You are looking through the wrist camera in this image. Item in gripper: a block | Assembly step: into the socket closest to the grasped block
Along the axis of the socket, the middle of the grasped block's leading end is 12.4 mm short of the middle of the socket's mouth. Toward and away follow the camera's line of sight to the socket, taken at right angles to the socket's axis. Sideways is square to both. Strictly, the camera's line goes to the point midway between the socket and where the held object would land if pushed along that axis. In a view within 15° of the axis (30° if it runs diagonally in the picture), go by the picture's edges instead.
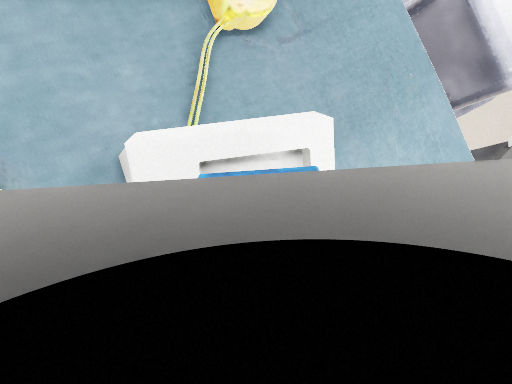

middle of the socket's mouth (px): (260, 207)
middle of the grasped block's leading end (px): (262, 220)
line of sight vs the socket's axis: 22 deg
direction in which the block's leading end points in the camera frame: [0.00, -0.49, 0.87]
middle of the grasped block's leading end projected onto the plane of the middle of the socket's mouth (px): (258, 212)
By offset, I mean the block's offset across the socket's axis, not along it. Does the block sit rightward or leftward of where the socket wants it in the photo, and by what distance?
Leftward, 2 mm
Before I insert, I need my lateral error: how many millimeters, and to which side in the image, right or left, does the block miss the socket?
2 mm, left
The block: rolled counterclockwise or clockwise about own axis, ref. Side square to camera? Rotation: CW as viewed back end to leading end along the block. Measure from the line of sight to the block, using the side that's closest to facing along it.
counterclockwise
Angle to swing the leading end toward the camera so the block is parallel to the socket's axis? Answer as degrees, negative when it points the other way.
-8
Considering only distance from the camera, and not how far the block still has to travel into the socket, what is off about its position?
It is too far from the camera
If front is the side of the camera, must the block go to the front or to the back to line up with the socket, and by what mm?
To the front, 3 mm.
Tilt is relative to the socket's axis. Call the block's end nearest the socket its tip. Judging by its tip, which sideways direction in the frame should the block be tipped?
Left
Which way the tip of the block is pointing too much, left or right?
It points too much to the right.
